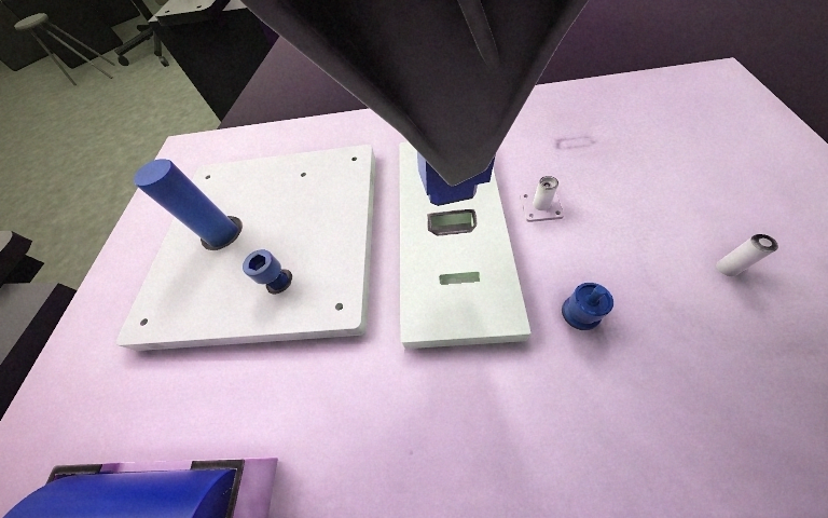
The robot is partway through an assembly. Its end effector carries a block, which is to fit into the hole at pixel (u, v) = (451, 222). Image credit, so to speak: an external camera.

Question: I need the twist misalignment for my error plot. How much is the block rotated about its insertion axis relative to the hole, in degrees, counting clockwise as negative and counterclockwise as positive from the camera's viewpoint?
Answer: 11°
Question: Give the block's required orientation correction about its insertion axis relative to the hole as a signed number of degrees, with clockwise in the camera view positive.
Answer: 11°
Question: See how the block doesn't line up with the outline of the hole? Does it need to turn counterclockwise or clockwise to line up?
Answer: clockwise
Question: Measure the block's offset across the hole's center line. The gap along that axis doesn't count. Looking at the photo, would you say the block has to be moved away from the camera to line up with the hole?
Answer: Yes
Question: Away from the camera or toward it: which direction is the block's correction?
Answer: Away from the camera.
